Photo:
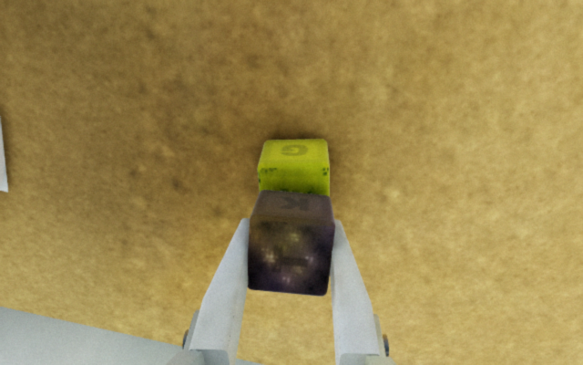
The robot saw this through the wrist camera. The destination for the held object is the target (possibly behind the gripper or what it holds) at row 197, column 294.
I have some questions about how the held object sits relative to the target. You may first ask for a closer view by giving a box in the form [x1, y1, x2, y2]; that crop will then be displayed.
[210, 130, 380, 300]
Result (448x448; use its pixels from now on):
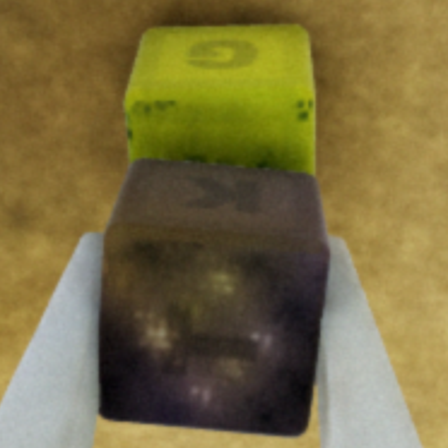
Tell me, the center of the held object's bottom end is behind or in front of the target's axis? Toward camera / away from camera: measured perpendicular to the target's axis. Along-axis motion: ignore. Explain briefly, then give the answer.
Leading end at (217, 247), target at (221, 177)
Gap along the axis ≈ 5.4 mm
Pushed straight on, it lands at (218, 232)
Its miss has a component of 54.8 px away from the viewer
Scale that way ≈ 4.25 px/mm
Offset = 54.8 / 4.25 = 12.9 mm
=> behind
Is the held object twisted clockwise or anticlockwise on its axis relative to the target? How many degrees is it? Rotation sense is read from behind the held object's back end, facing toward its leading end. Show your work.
Across its leading end, its midline runs from (126, 239) to (307, 255)
Matched to the target, that would run from (126, 248) to (308, 246)
So it's rolled about 7° clockwise
=> 7° clockwise
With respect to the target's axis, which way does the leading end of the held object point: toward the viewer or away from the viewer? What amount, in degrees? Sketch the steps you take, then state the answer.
Leading end at (217, 247)
30 mm back along its center line: (210, 320)
If it were straight, that would be at (209, 347)
The difference has a component of 24.9 px toward the viewer
At about 4.62 px/mm, that's 24.9 / 4.62 = 5.4 mm
Its back end leans asin(5.4 / 30) = 10° that way, so its leading end points away from the viewer
=> 10° away
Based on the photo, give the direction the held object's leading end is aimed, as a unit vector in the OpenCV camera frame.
[0.04, -0.31, 0.95]
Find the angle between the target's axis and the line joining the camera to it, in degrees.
31
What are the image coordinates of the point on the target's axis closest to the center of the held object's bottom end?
(220, 191)
